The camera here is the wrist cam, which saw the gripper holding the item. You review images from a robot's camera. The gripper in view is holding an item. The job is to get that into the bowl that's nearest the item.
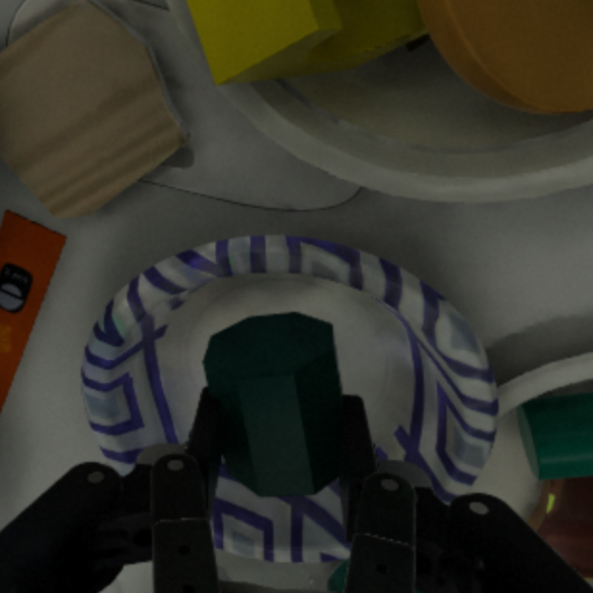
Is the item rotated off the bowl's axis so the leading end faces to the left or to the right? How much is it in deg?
0 degrees
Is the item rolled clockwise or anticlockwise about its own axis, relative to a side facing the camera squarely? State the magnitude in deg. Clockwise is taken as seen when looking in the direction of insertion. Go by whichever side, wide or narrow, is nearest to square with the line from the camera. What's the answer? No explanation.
13 degrees anticlockwise
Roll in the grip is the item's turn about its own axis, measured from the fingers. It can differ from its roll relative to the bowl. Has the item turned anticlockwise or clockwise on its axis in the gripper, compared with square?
anticlockwise
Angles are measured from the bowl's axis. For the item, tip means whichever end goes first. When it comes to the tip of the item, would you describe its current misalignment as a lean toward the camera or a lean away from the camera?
Away
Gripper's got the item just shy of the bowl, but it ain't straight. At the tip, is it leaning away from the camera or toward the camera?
Away
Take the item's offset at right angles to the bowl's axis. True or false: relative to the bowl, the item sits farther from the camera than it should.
False
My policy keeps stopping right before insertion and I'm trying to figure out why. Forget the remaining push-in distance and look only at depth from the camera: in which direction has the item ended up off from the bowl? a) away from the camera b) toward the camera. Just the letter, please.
b
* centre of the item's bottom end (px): (281, 367)
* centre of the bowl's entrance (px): (276, 427)
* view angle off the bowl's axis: 44 degrees
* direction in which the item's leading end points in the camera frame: [0.16, -0.31, 0.94]
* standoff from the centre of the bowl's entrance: 5.6 mm
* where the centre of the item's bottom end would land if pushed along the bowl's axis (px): (282, 356)
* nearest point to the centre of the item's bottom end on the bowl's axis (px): (275, 438)
